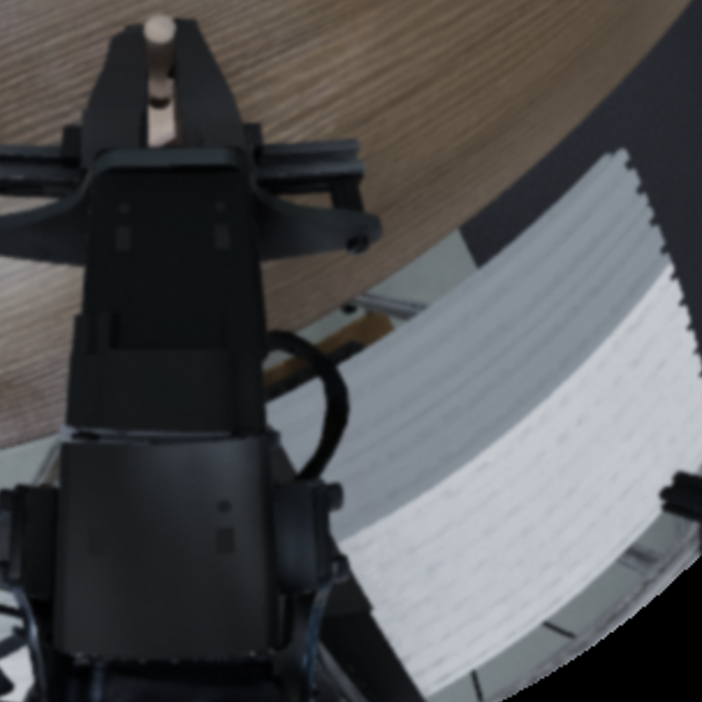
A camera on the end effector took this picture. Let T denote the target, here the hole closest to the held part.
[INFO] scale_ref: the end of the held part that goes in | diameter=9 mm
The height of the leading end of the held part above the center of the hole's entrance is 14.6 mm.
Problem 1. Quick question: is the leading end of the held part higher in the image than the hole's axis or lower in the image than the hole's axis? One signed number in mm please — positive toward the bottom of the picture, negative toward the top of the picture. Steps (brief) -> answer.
Lower end at (160, 86), hole at (159, 96)
Gap along the axis ≈ 14.6 mm
Pushed straight in, it lands at (160, 97)
Its miss has a component of 0.6 px toward the bottom of the picture
Scale that way ≈ 2.5 px/mm
Offset = 0.6 / 2.5 = 0.2 mm
Answer: 0.2
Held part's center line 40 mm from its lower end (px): (159, 41)
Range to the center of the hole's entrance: 20.9 cm
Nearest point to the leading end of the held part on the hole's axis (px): (159, 86)
